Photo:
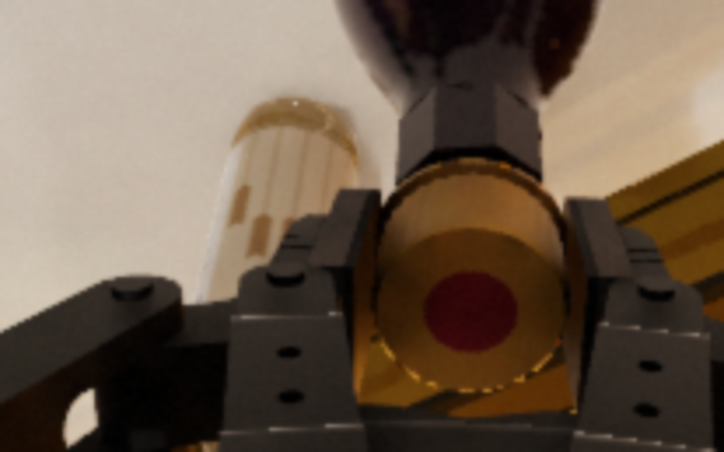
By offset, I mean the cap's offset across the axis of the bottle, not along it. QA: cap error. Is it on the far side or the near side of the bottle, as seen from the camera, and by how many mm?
Far side, 3.9 mm
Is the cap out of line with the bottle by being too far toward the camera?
No
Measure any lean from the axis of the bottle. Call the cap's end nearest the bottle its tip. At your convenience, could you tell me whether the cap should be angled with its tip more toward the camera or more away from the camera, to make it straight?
Toward
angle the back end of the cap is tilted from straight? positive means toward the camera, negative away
+20°
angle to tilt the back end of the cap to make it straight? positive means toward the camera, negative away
-20°
